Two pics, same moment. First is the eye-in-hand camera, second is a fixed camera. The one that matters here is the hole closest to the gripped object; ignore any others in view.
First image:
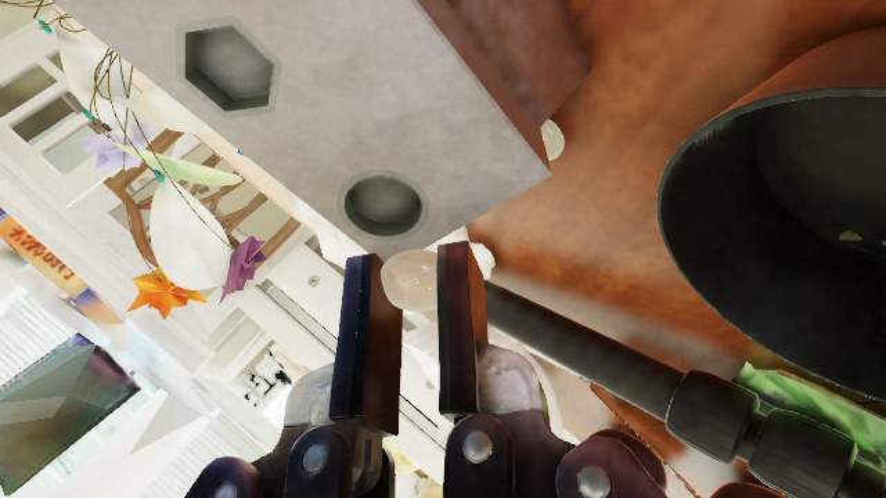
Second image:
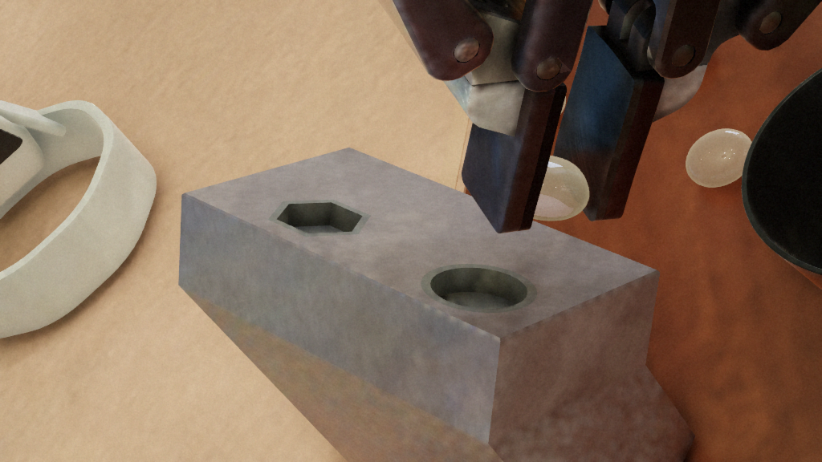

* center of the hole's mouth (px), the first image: (383, 207)
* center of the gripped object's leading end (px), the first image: (419, 267)
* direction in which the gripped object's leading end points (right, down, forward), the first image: [0.01, -0.79, 0.61]
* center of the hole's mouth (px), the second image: (479, 287)
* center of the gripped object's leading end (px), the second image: (541, 204)
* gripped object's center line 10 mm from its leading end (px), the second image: (549, 164)
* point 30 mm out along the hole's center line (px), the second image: (493, 159)
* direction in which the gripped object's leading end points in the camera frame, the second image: [-0.11, 0.86, 0.50]
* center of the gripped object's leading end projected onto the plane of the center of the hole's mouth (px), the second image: (530, 292)
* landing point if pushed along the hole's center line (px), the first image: (423, 213)

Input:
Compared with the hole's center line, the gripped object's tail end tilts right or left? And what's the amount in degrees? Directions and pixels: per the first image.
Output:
right, 1 degree

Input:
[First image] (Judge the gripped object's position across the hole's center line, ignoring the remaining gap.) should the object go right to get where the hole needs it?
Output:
no

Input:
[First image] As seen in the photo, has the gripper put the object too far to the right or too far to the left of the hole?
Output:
It has put it too far to the right.

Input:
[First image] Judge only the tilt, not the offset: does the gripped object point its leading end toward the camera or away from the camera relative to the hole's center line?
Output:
toward

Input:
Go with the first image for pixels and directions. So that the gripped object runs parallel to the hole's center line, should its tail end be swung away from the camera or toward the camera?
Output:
toward

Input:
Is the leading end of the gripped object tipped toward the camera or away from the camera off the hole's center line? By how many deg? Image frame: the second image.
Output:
away, 8 degrees

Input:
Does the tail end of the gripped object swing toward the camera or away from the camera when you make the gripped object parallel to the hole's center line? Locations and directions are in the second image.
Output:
away
